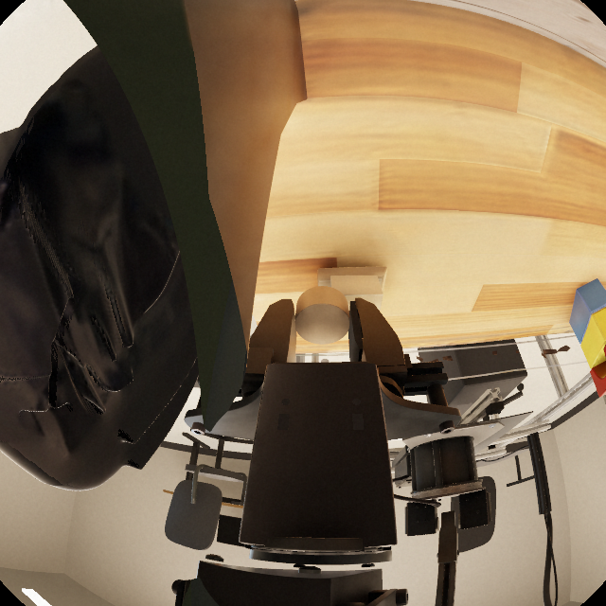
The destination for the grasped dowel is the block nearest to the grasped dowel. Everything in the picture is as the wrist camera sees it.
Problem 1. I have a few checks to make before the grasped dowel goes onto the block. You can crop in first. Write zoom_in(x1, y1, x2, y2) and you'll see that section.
zoom_in(180, 200, 420, 440)
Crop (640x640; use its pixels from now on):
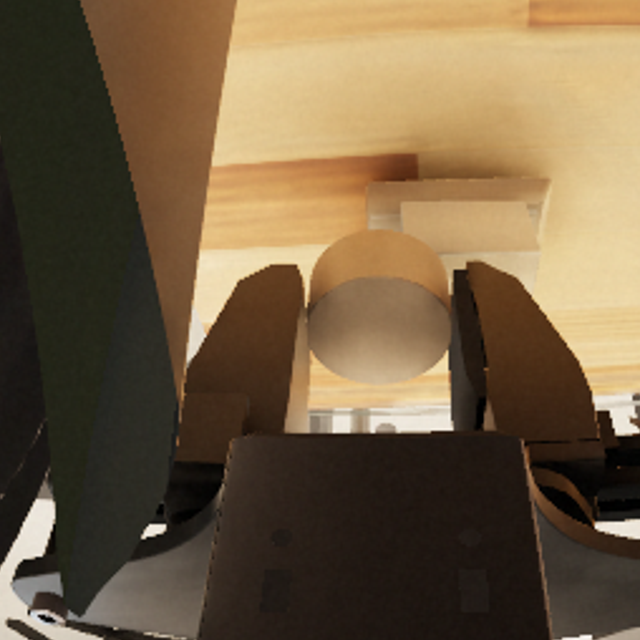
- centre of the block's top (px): (467, 298)

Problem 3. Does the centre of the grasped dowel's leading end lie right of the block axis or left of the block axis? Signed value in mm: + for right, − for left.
-18.2

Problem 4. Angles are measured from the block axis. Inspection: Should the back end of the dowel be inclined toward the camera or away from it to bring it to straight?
The back end should be inclined 10° away from the camera.

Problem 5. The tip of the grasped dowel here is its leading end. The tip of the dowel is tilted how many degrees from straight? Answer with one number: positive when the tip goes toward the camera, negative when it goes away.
-10°
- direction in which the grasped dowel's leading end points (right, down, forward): [0.05, -0.62, 0.78]
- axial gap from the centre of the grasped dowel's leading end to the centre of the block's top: 9.3 mm

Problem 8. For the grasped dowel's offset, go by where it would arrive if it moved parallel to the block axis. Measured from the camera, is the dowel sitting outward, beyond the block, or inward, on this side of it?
Inward
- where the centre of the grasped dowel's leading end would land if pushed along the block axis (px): (379, 250)
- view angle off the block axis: 51°
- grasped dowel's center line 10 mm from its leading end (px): (379, 318)
